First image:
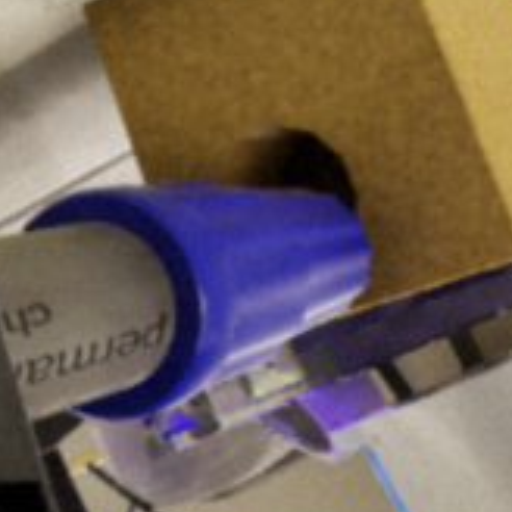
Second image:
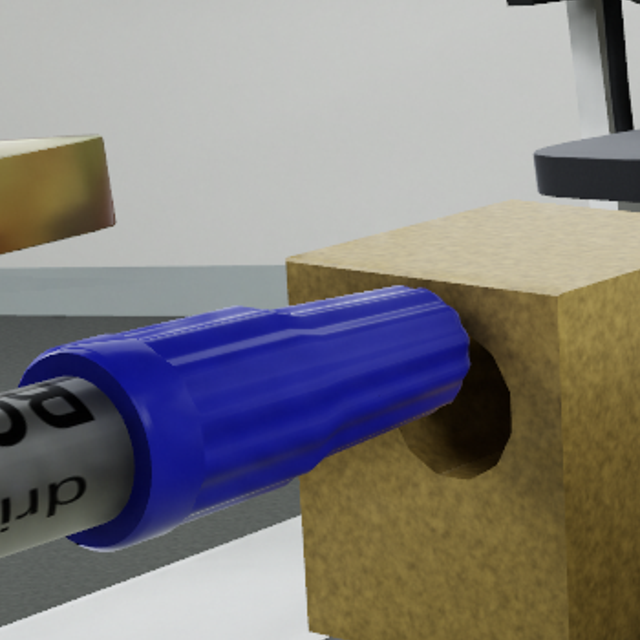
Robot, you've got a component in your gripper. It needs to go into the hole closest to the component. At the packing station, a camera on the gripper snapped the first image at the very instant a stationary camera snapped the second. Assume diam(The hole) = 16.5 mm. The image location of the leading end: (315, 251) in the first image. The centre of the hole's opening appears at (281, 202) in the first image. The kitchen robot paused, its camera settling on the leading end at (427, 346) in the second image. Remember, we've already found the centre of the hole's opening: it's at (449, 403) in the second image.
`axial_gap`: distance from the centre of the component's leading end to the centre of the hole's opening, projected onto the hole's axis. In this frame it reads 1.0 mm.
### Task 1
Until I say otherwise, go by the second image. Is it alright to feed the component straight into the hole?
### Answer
No. Shift the component 6.5 mm down in the image. Then slide it straight in.
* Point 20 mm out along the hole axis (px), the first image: (206, 213)
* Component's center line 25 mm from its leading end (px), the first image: (220, 275)
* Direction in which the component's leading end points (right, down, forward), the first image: [0.57, 0.03, 0.82]
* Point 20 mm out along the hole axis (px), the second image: (324, 446)
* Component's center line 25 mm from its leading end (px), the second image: (266, 394)
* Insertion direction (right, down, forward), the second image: [0.58, -0.24, 0.78]
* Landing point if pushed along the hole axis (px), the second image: (433, 344)
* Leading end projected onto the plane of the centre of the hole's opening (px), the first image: (318, 250)
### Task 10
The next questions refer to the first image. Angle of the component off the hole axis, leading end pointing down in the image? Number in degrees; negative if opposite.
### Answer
-0.6
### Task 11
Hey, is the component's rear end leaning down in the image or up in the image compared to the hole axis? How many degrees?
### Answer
0.6° down
